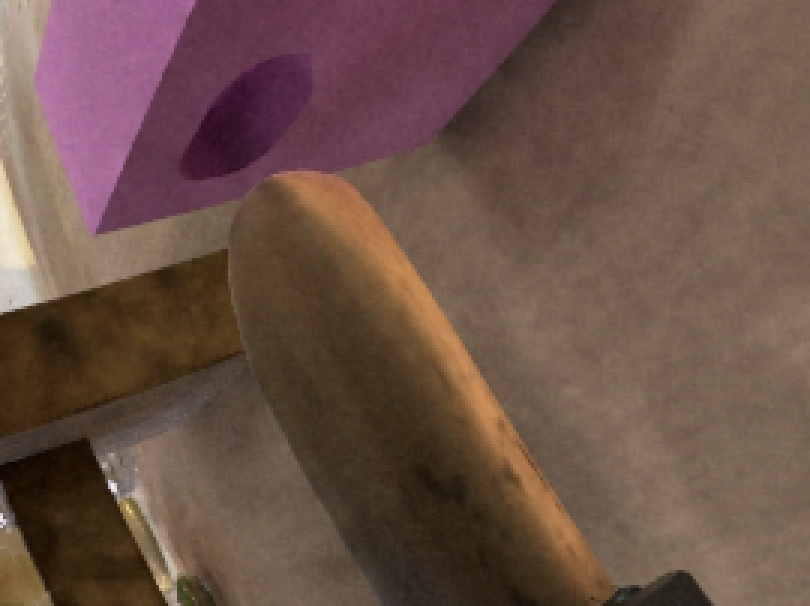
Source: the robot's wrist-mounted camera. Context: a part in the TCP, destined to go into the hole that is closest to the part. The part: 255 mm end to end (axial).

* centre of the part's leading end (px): (262, 184)
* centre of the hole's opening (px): (250, 122)
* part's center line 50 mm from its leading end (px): (434, 485)
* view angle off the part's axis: 70°
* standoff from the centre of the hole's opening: 9.1 mm
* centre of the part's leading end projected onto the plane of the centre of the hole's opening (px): (236, 135)
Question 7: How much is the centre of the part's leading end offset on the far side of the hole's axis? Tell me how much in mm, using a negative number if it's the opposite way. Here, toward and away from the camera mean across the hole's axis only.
2.0
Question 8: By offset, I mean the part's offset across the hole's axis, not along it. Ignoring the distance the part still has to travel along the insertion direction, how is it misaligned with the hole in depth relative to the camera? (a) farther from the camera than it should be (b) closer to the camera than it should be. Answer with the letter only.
a
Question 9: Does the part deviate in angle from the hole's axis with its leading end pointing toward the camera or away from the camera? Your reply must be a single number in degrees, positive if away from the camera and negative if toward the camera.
0
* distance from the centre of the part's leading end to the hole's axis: 3.4 mm
